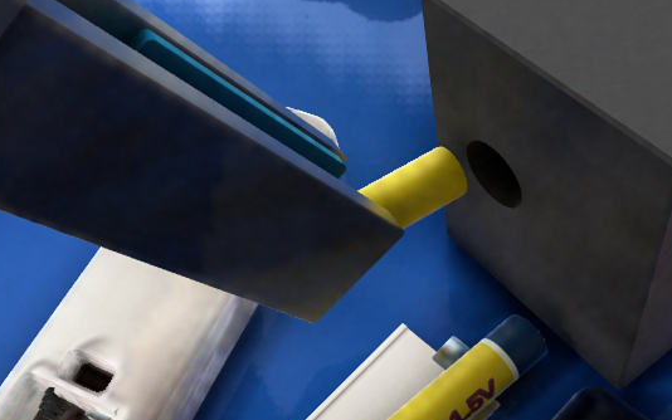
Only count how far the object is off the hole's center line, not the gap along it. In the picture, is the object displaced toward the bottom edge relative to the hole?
No
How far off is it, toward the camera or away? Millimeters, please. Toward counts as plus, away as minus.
-4.8 mm
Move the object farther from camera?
No
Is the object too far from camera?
Yes
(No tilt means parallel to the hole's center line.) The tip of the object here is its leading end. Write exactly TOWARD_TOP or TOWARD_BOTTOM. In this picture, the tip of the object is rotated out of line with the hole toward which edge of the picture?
TOWARD_BOTTOM
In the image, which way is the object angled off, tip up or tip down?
Tip down
